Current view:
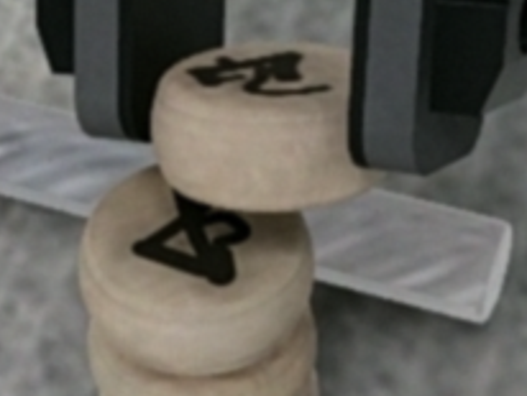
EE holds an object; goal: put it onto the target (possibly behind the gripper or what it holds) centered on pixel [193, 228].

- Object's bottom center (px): [275, 174]
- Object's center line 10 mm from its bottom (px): [273, 83]
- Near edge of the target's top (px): [195, 310]
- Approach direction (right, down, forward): [0.09, 0.70, 0.71]
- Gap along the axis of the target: 0.0055 m
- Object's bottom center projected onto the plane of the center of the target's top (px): [276, 211]
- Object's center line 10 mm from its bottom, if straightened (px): [273, 103]
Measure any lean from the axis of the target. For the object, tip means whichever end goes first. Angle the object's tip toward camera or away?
away
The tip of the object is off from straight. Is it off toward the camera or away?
toward
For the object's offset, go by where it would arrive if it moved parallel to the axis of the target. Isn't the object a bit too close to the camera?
No
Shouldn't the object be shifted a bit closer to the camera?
Yes
